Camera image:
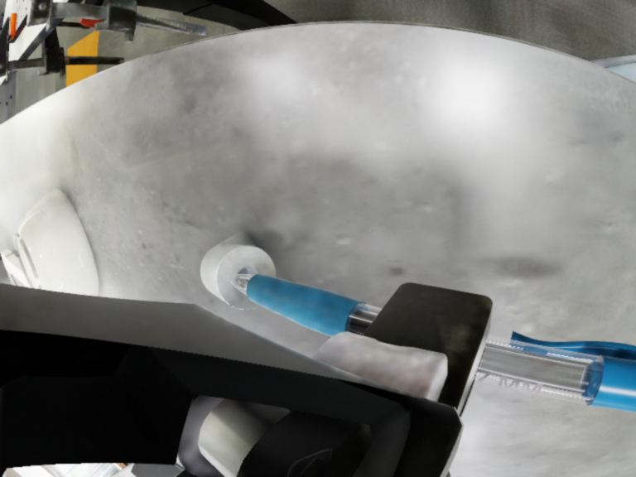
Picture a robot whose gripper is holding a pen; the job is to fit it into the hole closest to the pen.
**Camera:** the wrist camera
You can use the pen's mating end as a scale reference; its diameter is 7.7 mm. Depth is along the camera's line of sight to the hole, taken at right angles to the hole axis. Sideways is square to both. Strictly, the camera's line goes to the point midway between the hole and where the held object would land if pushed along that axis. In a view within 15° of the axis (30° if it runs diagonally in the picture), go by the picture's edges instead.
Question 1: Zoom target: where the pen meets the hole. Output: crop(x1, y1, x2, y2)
crop(160, 190, 290, 320)
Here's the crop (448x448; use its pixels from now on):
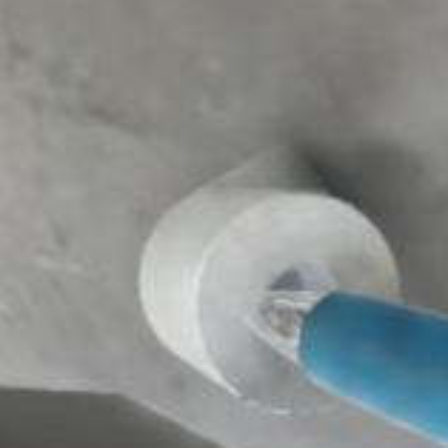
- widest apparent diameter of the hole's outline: 86 px
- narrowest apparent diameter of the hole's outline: 79 px
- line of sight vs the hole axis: 22 deg

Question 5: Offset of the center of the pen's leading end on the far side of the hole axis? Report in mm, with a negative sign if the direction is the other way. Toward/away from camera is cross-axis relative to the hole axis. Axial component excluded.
-6.0

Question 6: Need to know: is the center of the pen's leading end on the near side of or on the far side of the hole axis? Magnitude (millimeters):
near side, 6.0 mm

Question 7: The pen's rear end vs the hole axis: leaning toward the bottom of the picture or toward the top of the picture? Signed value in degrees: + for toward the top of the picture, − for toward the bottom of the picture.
0
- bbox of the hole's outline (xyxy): [262, 261, 341, 346]
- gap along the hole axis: 2.0 mm

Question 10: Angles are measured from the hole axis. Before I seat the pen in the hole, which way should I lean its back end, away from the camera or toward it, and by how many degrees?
Toward the camera, by 17 degrees.
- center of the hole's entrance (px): [302, 304]
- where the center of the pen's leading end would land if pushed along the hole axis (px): [248, 305]
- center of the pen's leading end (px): [254, 307]
